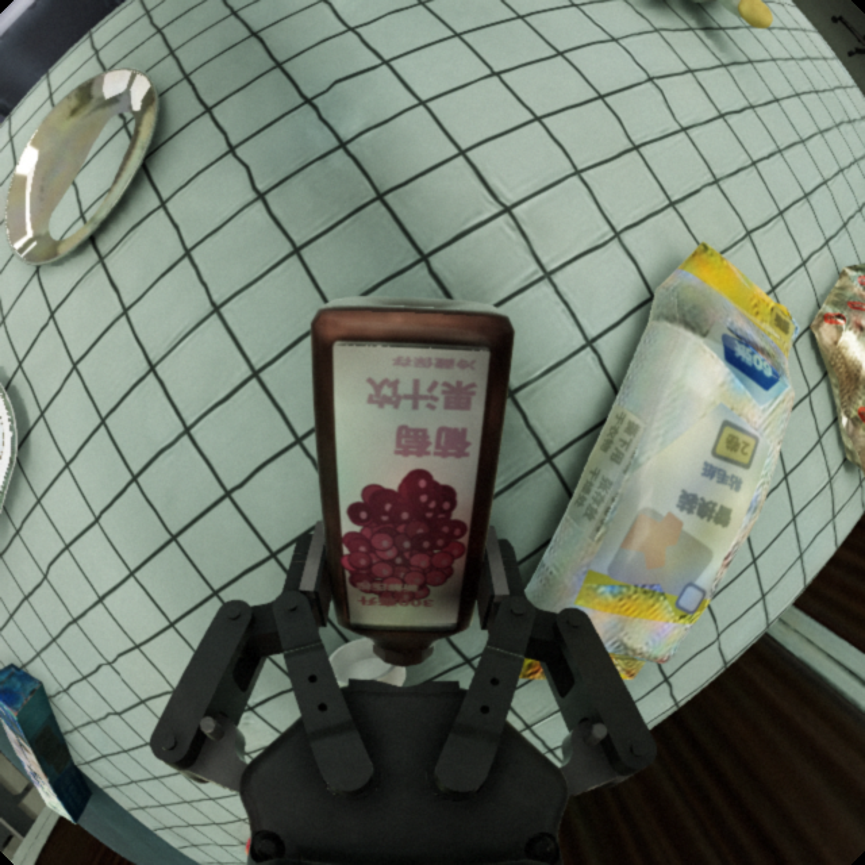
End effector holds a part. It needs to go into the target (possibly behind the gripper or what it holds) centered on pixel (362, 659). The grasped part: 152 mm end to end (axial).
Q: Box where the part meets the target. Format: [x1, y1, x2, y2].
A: [250, 410, 580, 740]
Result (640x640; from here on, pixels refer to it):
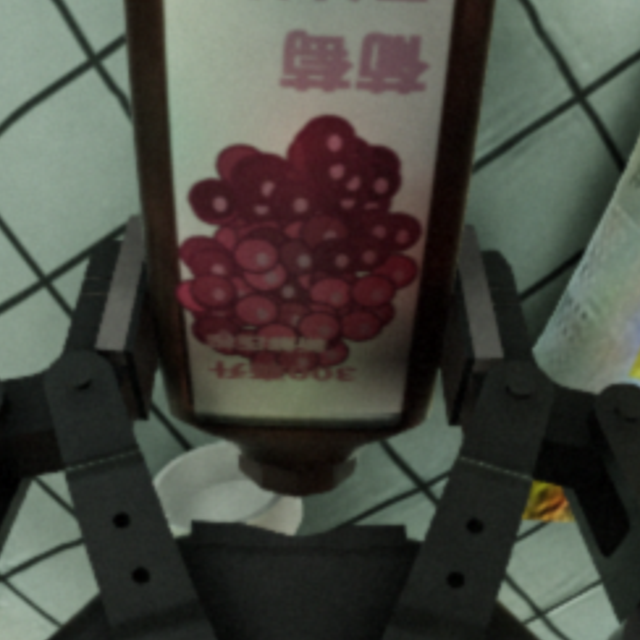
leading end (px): [297, 446]
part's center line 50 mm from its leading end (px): [299, 303]
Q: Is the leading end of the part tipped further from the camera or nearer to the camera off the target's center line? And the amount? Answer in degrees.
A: further, 19 degrees
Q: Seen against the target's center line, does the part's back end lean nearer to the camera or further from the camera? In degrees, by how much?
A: nearer, 19 degrees
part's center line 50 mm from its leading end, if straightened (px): [251, 271]
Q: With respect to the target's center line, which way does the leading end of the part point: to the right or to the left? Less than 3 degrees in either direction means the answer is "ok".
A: left
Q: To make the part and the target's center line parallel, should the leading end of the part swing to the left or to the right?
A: right
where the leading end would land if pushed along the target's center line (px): [302, 465]
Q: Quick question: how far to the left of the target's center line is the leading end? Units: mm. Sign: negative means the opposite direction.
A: -21.6
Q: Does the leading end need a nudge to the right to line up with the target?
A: no
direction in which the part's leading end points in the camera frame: [-0.05, 0.91, 0.41]
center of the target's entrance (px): [218, 482]
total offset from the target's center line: 21.7 mm
